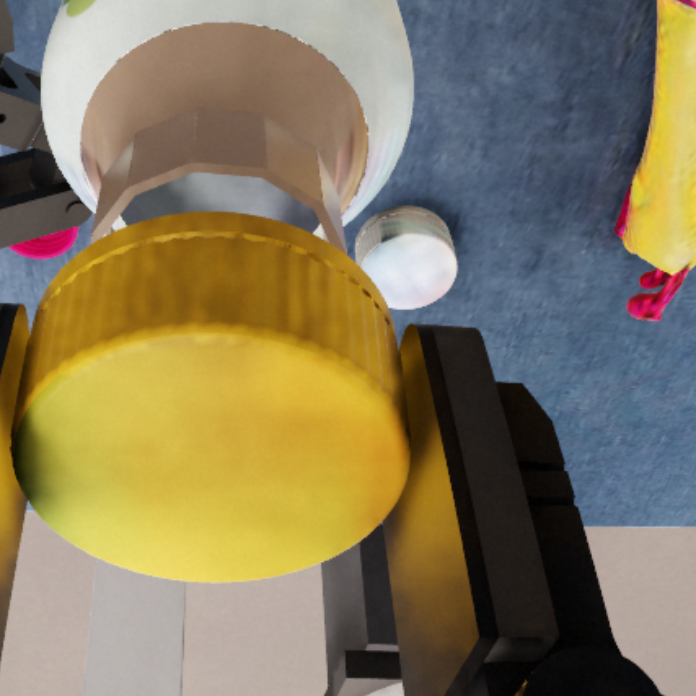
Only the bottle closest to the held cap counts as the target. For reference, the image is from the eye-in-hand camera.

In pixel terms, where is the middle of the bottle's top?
[217, 271]
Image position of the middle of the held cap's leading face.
[213, 358]
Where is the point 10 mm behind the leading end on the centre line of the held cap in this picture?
[211, 428]
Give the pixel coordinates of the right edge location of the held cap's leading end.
[393, 363]
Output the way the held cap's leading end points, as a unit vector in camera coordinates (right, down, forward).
[0.01, -0.75, 0.66]
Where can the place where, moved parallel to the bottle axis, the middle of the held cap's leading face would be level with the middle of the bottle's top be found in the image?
[216, 231]
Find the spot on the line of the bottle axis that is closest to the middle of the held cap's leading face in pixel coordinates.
[214, 399]
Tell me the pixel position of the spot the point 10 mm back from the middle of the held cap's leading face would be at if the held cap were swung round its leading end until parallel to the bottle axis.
[211, 428]
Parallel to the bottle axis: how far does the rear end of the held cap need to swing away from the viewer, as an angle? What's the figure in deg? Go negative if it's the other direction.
0
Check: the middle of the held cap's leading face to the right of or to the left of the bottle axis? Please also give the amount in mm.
0 mm
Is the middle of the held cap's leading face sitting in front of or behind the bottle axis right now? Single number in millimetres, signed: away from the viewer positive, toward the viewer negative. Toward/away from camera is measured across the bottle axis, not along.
-6
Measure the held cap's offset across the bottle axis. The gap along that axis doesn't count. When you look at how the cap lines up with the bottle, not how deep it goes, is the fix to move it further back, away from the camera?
Yes
